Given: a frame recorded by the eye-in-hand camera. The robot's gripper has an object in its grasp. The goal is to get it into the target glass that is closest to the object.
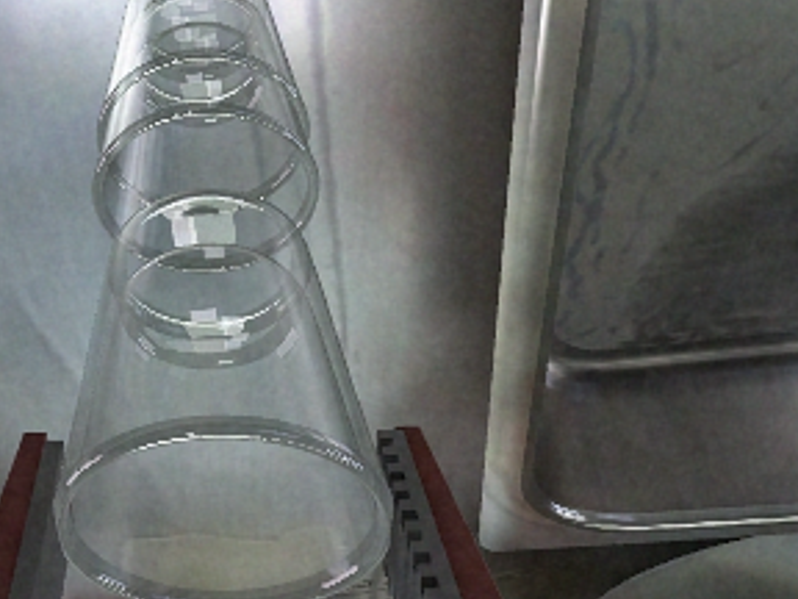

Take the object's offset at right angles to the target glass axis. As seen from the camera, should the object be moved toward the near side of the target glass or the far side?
far
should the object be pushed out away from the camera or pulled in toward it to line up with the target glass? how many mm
pushed out away from the camera, 7.9 mm
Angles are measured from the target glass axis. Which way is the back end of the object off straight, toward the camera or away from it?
Toward the camera, by 5°.
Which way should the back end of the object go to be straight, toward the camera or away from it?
Away from the camera, by 5°.
